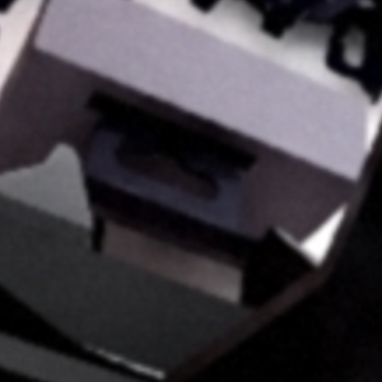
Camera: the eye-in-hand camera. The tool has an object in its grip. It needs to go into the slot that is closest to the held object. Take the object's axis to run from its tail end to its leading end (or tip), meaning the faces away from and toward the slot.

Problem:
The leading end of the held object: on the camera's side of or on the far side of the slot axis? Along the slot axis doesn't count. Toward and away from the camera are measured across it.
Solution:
Far side

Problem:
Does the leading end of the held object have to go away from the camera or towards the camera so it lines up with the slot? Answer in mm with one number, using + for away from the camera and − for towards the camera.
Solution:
-2.3

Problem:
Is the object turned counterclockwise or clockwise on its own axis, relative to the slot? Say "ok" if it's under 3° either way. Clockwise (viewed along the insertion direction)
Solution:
ok

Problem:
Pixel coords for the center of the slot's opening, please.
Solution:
[173, 132]

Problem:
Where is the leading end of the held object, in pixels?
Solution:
[171, 141]

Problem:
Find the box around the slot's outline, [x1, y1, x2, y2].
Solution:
[84, 89, 259, 172]

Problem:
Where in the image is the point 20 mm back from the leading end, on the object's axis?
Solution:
[161, 202]

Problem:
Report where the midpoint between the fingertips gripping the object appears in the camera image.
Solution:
[161, 209]

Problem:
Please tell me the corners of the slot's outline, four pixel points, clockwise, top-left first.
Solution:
[94, 89], [259, 157], [246, 172], [84, 106]

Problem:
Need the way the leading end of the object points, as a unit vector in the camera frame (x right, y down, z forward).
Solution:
[0.13, -0.75, 0.64]

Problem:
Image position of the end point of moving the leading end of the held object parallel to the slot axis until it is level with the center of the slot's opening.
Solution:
[172, 138]

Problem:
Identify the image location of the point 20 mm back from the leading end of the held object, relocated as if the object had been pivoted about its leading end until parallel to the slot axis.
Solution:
[161, 203]

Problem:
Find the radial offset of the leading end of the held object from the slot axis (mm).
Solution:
2.3 mm
